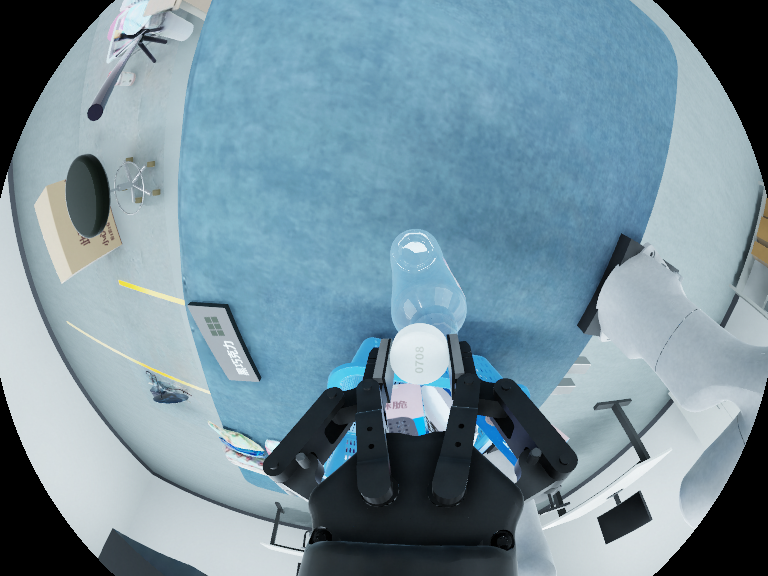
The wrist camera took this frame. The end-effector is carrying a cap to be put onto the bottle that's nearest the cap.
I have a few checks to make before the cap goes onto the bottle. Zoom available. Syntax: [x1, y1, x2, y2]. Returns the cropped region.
[340, 260, 490, 410]
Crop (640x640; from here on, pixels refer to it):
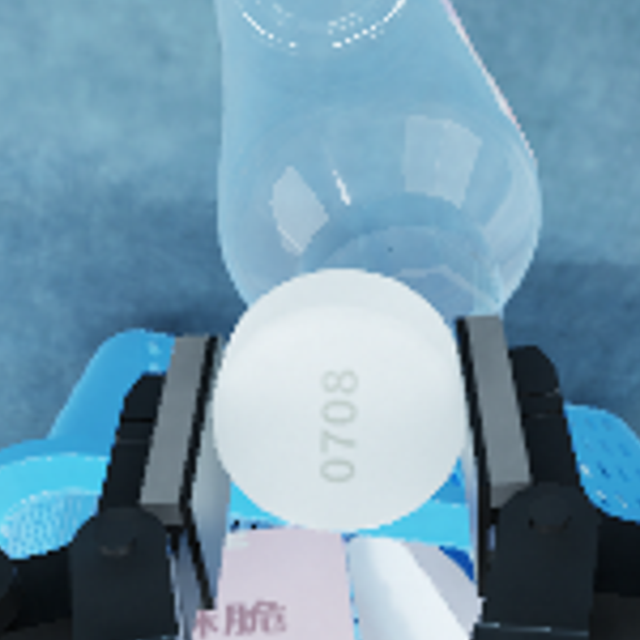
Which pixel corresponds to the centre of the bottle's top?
(409, 342)
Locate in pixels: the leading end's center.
(341, 377)
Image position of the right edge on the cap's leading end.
(458, 358)
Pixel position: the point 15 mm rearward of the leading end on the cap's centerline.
(339, 422)
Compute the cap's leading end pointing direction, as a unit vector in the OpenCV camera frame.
[0.14, -0.21, 0.97]
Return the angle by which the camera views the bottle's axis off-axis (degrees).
40 degrees
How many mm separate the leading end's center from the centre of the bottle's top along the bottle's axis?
7 mm
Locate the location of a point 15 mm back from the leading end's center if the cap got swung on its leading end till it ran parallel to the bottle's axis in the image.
(351, 446)
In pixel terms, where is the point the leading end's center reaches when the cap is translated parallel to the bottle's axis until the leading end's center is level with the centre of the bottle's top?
(337, 346)
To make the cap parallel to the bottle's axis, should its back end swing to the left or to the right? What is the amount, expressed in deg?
right, 4 degrees
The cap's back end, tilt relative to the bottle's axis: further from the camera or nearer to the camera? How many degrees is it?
nearer, 17 degrees
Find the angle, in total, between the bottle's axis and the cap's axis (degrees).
17 degrees
